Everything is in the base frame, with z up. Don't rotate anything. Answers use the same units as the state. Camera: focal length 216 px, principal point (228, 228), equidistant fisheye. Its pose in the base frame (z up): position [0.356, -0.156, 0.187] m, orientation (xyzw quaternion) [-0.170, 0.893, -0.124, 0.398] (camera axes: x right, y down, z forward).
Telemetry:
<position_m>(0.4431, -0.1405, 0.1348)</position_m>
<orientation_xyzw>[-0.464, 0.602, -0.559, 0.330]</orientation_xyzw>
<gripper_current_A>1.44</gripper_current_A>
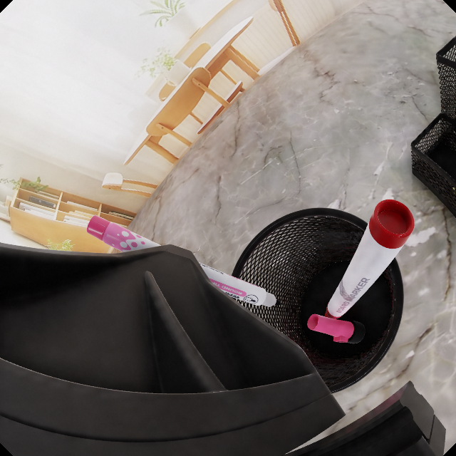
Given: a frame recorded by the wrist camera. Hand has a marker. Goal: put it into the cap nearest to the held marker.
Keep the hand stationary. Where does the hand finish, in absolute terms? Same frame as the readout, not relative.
(0.4431, -0.1405, 0.1348)

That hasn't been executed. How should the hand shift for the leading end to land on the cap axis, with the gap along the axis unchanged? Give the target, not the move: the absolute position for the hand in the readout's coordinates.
(0.4428, -0.1360, 0.1350)

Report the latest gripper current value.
1.44 A
